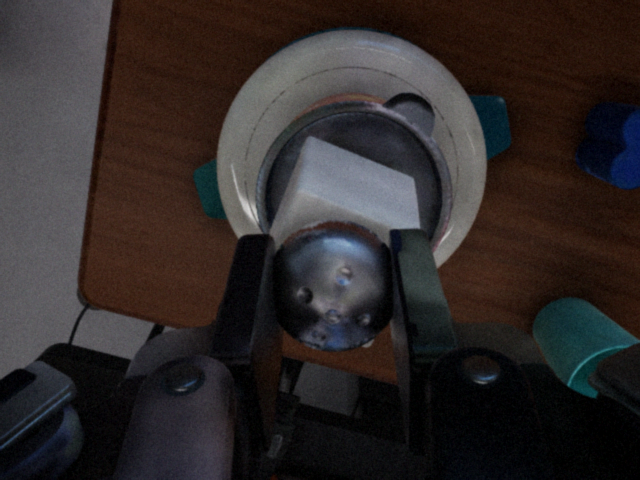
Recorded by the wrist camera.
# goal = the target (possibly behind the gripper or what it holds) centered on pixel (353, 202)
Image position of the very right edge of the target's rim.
(442, 203)

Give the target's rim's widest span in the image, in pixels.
176 px

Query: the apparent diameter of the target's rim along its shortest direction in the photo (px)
170 px

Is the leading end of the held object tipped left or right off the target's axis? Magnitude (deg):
0°

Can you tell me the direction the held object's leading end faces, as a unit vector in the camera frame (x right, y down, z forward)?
[0.05, -0.27, 0.96]

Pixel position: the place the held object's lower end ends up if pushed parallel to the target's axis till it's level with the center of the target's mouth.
(340, 200)

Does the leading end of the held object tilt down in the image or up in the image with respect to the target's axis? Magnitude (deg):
Down, 2°

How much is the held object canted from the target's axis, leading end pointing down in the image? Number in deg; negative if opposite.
+2

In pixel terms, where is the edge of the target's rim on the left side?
(265, 201)

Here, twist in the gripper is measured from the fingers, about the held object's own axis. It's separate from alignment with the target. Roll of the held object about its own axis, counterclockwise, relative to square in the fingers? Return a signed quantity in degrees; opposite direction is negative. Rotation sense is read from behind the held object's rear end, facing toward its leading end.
-25

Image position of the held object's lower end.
(339, 208)

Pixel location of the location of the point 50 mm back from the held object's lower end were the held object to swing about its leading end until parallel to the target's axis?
(337, 264)

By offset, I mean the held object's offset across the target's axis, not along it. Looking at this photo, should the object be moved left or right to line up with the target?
It should be moved right.

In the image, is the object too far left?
Yes

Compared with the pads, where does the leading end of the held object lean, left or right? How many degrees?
Right, 1°

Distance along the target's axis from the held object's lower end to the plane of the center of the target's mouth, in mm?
Unclear from nearly end-on: about 0 to 13 mm. A side view would settle it.

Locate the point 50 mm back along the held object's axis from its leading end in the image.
(336, 256)
